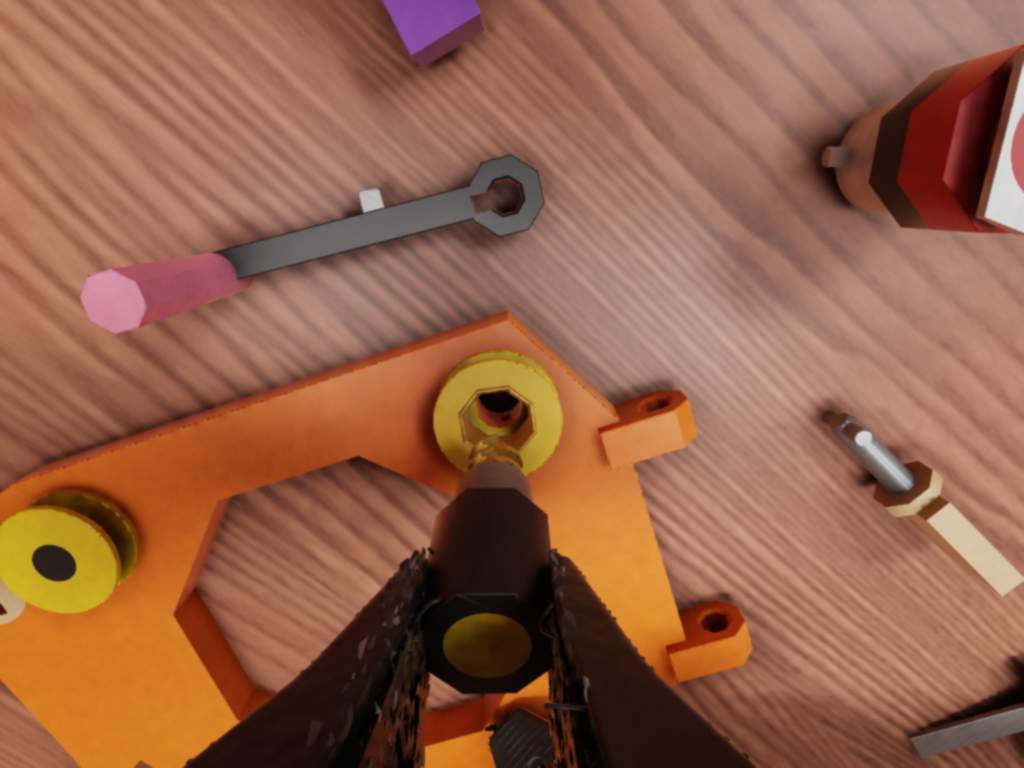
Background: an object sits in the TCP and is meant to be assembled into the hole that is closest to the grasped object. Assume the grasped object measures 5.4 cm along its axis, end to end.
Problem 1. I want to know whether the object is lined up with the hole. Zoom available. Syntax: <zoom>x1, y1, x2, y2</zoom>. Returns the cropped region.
<zoom>360, 320, 610, 570</zoom>
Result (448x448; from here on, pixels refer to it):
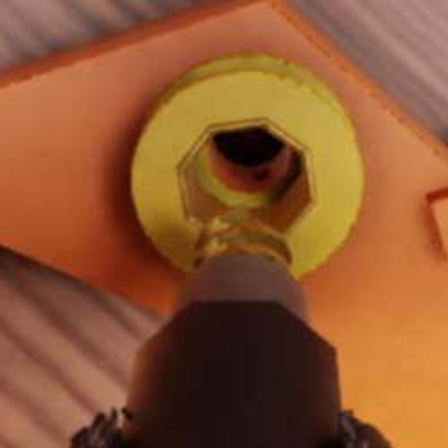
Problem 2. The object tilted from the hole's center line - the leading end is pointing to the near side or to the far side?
Near side
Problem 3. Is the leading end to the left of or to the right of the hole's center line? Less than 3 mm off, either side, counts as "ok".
ok
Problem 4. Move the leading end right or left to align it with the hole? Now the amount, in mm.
Right, 0.3 mm
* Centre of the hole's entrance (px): (247, 185)
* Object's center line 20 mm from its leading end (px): (239, 336)
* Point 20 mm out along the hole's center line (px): (245, 242)
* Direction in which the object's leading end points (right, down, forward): [0.00, -0.41, 0.91]
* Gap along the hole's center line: 19.2 mm
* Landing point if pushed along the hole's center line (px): (245, 187)
